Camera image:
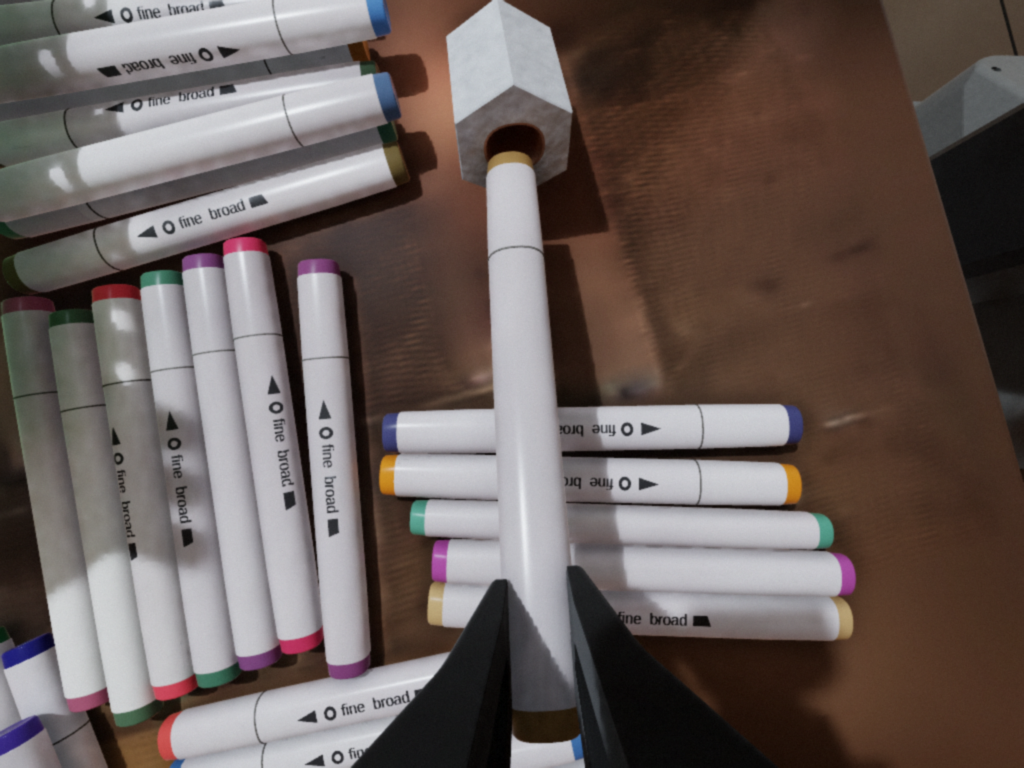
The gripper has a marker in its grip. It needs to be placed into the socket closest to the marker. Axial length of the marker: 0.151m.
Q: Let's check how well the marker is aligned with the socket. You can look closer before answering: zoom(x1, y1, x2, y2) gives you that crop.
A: zoom(370, 40, 640, 310)
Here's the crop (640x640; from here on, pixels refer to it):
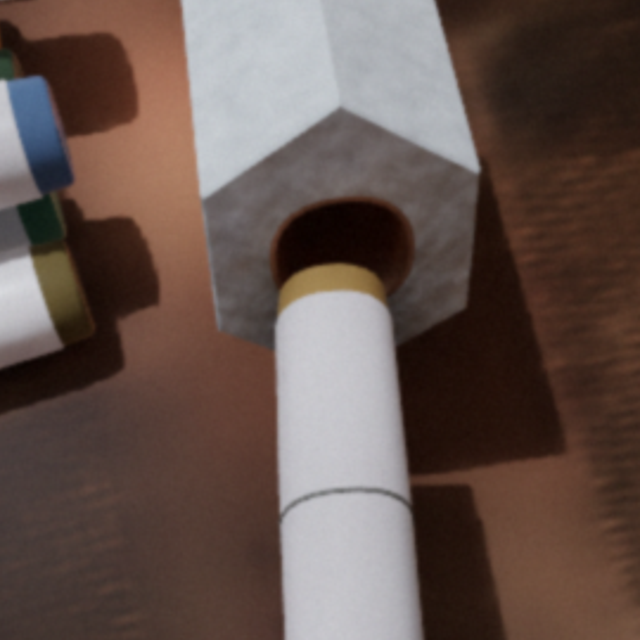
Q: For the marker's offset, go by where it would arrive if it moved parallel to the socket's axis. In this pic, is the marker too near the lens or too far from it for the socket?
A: Too far
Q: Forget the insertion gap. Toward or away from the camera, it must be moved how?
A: Toward the camera
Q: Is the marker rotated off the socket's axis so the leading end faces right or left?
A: Right
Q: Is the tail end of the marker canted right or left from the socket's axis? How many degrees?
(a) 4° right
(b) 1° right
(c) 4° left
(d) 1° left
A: c
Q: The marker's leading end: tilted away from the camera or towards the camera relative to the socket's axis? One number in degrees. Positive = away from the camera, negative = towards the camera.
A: -5
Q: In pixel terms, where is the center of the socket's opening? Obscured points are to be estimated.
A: (342,256)
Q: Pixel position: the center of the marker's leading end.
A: (331,298)
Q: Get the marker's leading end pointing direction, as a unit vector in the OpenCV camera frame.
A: [-0.05, -0.93, 0.37]
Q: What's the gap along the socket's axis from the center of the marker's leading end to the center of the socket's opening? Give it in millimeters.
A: 1.9 mm
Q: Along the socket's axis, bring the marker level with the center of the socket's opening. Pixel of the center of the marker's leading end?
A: (330,288)
